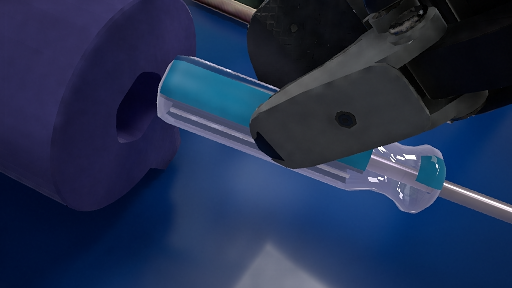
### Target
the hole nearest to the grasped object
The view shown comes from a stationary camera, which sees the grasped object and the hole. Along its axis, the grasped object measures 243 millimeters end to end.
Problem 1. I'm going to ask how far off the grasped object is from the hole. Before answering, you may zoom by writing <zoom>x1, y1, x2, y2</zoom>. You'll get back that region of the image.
<zoom>50, 0, 250, 200</zoom>
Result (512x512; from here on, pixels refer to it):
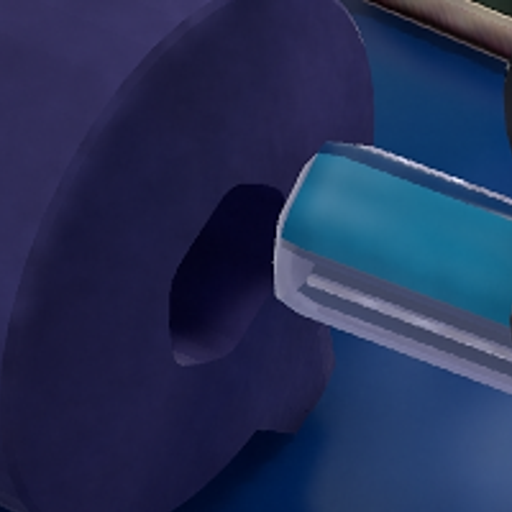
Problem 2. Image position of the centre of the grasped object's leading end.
(297, 215)
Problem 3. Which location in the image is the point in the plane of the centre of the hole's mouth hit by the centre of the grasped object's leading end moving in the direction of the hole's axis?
(271, 203)
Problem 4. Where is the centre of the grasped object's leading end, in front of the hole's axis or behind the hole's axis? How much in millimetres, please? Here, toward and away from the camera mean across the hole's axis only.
Behind, 2 mm
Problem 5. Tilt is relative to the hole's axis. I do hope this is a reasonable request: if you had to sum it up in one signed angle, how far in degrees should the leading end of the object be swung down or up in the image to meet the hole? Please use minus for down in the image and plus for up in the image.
+3.4°
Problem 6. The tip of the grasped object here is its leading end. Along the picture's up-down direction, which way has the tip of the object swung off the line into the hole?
Downward
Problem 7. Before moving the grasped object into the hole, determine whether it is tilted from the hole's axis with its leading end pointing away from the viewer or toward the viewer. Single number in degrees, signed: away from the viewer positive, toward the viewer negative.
-8.1
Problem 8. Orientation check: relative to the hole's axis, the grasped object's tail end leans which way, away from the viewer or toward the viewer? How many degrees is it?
Away, 8.1°
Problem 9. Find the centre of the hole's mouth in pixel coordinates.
(231, 275)
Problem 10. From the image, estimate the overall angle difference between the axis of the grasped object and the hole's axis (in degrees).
8.8°
